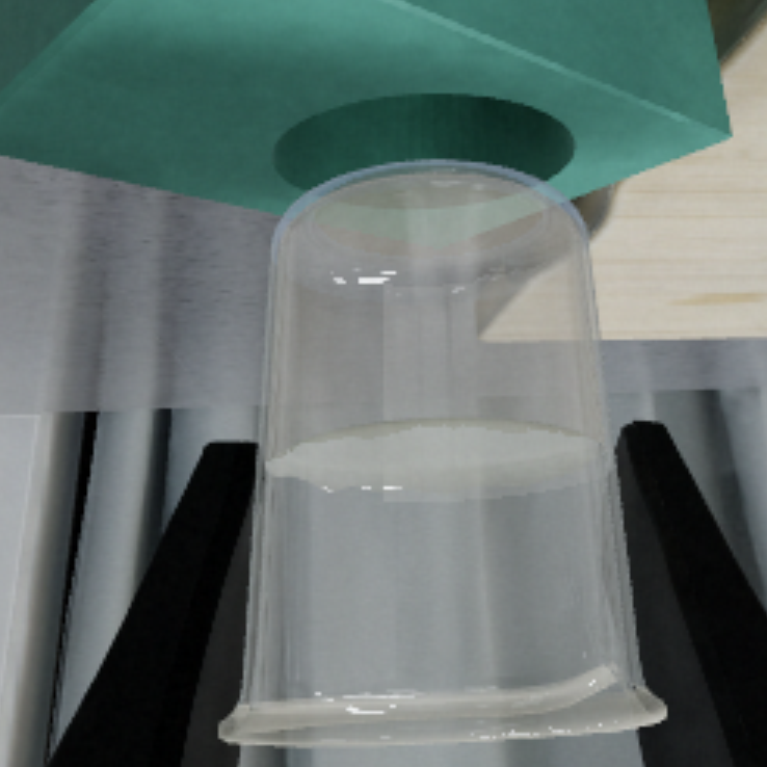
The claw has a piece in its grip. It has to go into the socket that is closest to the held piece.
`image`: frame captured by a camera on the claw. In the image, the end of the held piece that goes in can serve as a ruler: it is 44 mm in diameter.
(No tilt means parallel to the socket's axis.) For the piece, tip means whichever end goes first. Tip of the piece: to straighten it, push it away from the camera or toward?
Toward

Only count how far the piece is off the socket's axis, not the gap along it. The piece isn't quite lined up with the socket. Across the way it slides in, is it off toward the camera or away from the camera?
toward

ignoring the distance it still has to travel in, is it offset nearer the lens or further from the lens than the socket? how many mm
nearer the lens, 5 mm

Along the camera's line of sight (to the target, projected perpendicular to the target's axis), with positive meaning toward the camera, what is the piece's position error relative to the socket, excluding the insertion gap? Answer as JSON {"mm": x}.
{"mm": 5}
